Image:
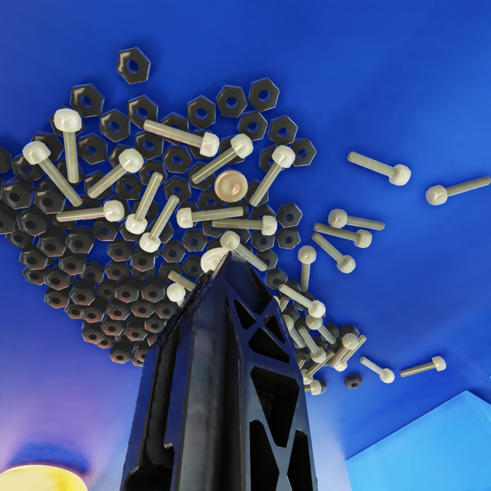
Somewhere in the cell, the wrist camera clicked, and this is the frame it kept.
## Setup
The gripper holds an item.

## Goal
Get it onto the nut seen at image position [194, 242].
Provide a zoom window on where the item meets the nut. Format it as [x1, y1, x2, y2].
[150, 210, 270, 330]
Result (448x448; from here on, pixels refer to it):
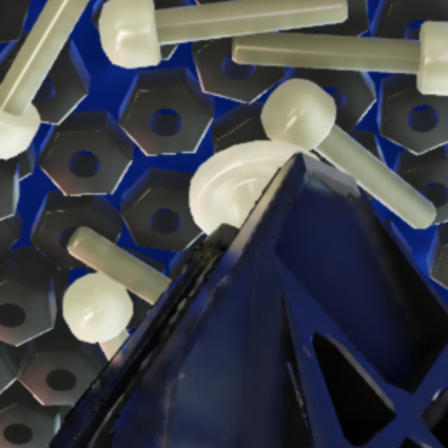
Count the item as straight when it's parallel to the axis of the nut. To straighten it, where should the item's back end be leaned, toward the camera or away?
It should be leaned toward the camera.
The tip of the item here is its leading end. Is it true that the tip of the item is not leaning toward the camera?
No
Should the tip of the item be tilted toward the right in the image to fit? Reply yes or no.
yes
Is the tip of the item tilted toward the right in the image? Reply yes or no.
no
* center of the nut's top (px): (165, 122)
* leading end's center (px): (259, 187)
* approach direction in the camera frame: [-0.07, -0.55, 0.83]
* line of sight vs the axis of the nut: 33.1°
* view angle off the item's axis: 49.9°
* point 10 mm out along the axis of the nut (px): (160, 188)
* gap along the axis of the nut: 10.3 mm
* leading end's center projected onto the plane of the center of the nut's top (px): (258, 120)
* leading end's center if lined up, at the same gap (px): (159, 190)
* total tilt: 14.7°
